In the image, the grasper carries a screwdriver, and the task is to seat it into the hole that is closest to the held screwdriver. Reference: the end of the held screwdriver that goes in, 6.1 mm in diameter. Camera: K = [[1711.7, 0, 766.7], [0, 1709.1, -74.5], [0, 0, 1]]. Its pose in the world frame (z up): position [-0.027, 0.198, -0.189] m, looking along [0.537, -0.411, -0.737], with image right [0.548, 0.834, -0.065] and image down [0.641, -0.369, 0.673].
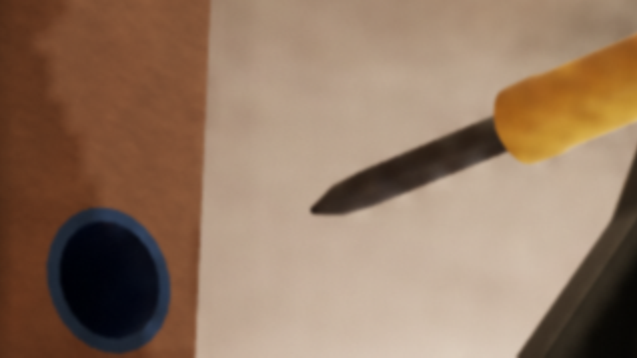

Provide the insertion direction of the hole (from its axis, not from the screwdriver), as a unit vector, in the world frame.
[0.00, -1.00, 0.00]
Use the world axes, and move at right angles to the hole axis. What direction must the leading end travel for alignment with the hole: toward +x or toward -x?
-x
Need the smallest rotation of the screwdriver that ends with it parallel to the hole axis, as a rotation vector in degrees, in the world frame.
[0, 0, 0]
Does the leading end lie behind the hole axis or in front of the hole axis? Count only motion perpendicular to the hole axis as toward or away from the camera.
behind
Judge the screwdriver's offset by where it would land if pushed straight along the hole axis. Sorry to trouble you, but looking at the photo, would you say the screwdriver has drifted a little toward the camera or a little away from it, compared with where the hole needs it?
away
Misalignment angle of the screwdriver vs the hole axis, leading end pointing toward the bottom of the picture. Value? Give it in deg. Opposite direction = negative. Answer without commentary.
0.0
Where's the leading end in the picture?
(313, 210)
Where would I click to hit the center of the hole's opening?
(110, 279)
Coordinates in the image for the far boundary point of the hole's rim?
(154, 261)
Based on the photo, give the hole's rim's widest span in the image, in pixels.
121 px
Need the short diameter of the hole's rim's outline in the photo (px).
97 px
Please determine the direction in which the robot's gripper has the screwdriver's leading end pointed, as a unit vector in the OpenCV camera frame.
[-0.83, 0.37, 0.41]
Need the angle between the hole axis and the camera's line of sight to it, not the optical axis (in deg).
42.3°
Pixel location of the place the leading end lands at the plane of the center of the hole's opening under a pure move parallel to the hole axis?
(228, 246)
